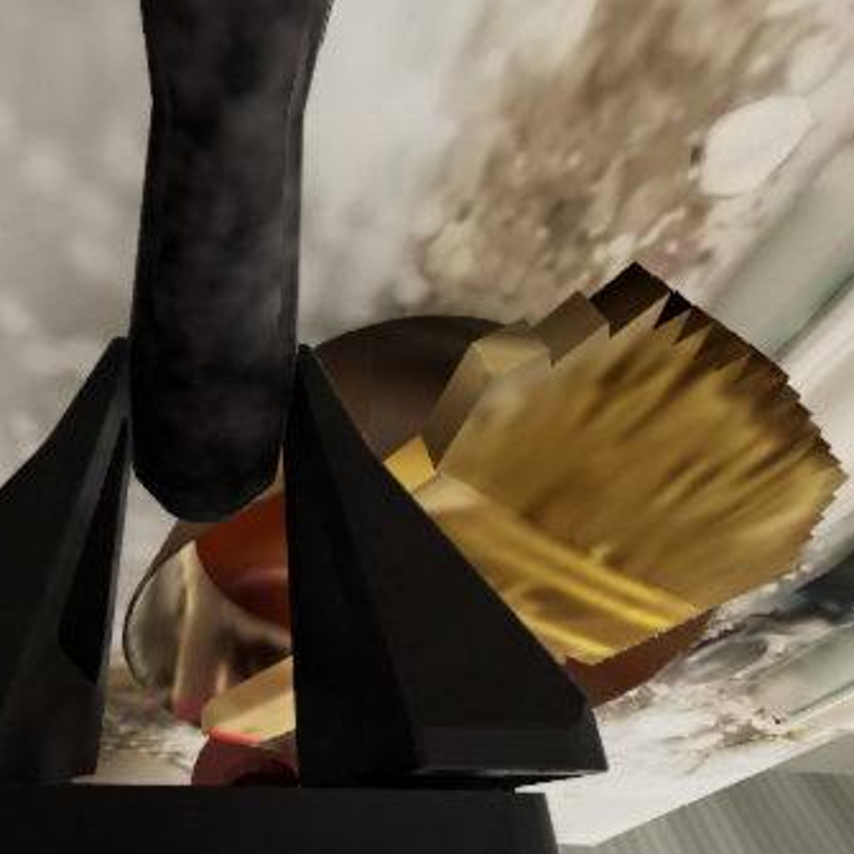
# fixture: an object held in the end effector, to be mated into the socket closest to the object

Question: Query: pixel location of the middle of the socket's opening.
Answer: (260, 785)
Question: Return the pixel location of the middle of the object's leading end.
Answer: (202, 507)
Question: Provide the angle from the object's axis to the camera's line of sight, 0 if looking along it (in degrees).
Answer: 44.0°
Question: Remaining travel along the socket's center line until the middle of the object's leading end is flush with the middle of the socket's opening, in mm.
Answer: Unclear at this size: about 173 to 204 mm. A closer look would help.
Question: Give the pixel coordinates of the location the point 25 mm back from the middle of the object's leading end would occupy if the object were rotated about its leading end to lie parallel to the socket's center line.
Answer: (193, 426)
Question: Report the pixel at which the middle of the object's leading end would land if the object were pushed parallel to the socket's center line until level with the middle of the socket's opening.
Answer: (234, 780)
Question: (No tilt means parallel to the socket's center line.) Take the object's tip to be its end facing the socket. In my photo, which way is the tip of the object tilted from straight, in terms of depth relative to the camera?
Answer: Toward the camera
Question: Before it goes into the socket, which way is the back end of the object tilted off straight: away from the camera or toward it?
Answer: The back end is tilted 2.9° away from the camera.
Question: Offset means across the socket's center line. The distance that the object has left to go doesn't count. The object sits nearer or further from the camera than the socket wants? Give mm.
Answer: Further, 2.6 mm.
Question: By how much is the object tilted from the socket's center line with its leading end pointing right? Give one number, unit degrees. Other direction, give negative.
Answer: -7.3
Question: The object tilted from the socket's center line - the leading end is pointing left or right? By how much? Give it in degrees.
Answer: left, 7.3°
